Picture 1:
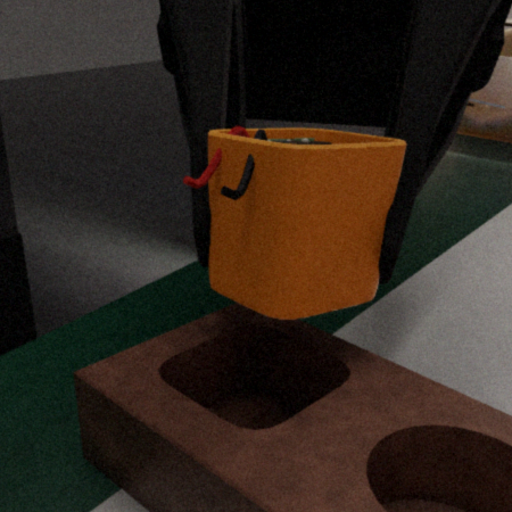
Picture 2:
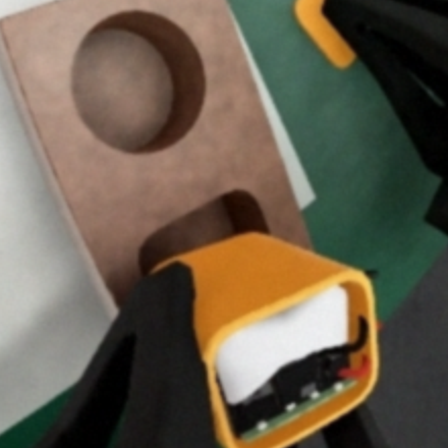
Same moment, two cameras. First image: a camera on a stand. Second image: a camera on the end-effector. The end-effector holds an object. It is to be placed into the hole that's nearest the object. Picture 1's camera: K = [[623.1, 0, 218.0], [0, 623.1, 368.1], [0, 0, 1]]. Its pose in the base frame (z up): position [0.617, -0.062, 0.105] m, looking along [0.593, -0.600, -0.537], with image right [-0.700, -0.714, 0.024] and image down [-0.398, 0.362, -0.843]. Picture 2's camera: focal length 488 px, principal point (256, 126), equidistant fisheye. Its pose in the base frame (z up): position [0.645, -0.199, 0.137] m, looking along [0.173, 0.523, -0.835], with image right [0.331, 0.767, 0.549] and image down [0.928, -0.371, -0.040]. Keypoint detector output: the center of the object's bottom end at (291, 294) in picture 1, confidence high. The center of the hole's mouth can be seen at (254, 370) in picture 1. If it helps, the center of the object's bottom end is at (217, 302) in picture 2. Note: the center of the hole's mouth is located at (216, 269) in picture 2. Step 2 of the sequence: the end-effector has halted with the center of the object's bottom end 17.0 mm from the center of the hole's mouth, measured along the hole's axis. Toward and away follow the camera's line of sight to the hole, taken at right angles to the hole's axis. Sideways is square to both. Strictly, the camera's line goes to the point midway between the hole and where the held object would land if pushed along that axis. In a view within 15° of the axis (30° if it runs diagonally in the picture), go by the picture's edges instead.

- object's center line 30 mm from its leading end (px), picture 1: (304, 156)
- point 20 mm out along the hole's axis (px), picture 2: (258, 287)
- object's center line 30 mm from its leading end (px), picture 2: (290, 362)
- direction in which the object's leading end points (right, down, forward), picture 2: [-0.50, -0.07, 0.87]
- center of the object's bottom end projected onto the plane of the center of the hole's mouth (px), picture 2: (185, 284)
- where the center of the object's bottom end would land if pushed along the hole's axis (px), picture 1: (284, 357)

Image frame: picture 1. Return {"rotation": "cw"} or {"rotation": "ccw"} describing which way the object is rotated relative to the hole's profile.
{"rotation": "cw"}

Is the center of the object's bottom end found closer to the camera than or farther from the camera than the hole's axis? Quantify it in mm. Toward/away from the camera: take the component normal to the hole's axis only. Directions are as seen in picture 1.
farther, 6.8 mm

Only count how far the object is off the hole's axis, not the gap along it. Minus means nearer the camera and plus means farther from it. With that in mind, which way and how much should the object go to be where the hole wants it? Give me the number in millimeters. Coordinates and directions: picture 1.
-6.8 mm

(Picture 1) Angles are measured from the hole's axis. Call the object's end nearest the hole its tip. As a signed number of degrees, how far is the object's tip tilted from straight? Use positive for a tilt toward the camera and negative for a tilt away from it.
+7°

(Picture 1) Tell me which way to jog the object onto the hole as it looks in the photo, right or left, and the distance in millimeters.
Left, 6.9 millimeters

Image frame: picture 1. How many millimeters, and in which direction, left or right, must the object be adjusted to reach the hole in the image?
6.9 mm, left

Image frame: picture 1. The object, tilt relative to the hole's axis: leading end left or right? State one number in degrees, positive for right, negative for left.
0
